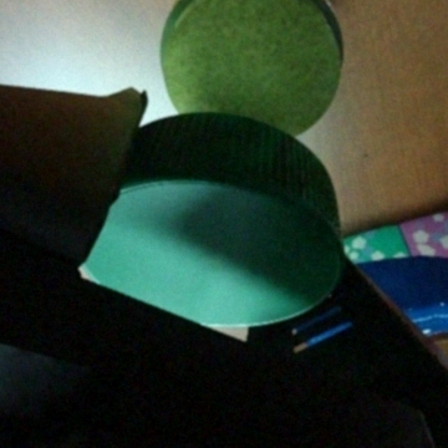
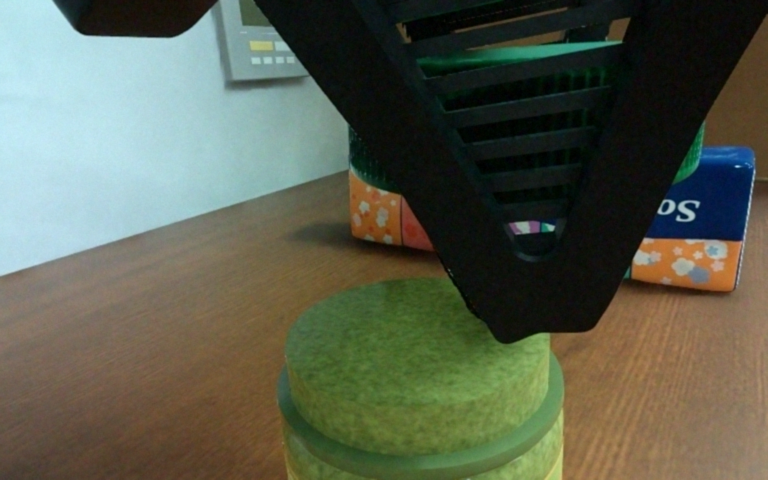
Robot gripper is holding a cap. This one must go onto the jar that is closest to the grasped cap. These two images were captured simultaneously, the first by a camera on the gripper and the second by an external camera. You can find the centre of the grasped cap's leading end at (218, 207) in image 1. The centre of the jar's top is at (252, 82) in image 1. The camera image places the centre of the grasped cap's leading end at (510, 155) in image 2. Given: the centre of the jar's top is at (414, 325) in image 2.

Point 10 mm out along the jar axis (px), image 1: (252, 98)
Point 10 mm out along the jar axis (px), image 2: (411, 285)
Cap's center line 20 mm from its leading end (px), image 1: (208, 271)
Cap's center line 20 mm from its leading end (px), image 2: (513, 52)
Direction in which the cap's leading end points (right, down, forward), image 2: [0.07, 0.93, 0.37]
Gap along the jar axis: 36.9 mm
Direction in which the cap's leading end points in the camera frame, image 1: [0.05, -0.64, 0.77]
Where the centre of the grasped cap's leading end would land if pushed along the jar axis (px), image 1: (225, 128)
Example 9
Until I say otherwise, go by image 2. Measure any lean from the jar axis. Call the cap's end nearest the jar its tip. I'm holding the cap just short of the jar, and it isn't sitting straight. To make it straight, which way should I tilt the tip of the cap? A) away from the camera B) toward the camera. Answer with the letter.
B
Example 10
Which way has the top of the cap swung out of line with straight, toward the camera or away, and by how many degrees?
Toward the camera, 3°
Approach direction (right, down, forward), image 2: [0.07, 0.95, 0.32]
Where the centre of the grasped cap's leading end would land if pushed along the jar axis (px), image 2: (509, 316)
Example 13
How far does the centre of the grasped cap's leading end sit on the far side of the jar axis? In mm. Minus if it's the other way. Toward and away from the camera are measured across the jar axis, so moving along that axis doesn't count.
4.2
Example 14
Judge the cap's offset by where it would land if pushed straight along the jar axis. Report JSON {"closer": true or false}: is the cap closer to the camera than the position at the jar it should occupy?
{"closer": false}
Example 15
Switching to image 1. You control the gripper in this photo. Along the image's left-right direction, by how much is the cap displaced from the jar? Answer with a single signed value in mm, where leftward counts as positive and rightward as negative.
+8.8 mm
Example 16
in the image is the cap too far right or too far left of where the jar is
too far left
